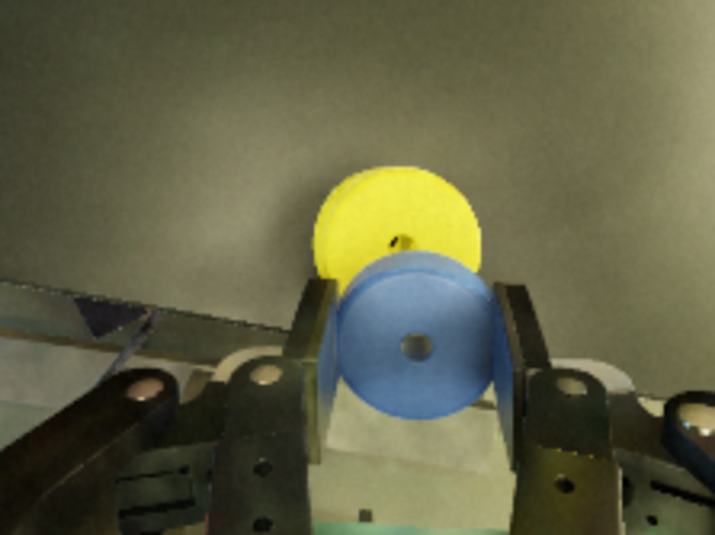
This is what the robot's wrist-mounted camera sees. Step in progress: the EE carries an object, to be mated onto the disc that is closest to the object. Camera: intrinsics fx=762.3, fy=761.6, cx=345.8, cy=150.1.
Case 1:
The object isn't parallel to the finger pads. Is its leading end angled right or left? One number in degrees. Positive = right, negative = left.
0
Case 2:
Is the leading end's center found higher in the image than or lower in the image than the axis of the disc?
Lower
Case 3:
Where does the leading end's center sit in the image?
(416, 323)
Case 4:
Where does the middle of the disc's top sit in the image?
(403, 248)
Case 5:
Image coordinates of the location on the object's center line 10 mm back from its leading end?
(416, 345)
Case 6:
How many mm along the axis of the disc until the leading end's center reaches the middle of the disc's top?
Hard to tell from nearly end-on: about 0 to 17 mm. A side view would help.
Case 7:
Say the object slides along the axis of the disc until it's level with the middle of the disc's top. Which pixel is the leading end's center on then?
(414, 318)
